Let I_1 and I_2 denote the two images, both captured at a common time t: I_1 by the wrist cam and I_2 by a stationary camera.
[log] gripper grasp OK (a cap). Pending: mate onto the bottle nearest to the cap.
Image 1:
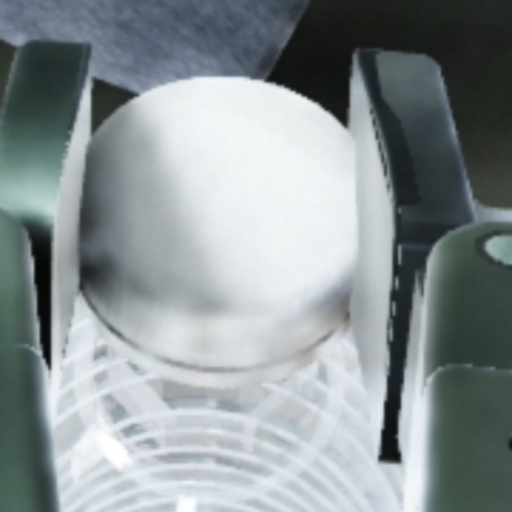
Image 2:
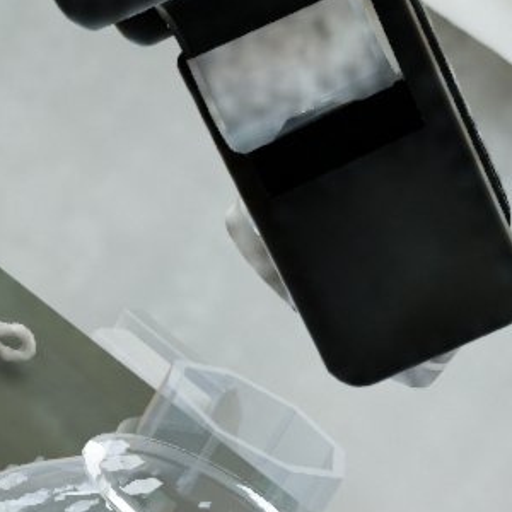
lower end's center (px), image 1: (219, 260)
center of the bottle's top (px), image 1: (213, 325)
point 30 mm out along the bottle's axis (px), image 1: (221, 189)
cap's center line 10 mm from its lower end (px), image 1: (223, 198)
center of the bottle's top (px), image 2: (259, 418)
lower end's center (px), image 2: (328, 300)
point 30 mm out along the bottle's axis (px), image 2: (397, 185)
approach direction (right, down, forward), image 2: [-0.52, 0.81, 0.27]
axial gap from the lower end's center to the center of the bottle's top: 16 mm
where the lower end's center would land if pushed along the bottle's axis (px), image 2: (258, 418)
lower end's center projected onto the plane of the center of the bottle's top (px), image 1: (215, 326)
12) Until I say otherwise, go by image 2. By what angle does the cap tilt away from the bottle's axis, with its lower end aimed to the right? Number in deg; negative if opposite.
-9
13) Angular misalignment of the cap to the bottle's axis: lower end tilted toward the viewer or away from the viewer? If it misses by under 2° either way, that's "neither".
neither
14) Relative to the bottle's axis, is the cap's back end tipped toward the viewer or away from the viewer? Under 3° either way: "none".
none
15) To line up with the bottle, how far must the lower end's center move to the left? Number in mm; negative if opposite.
0
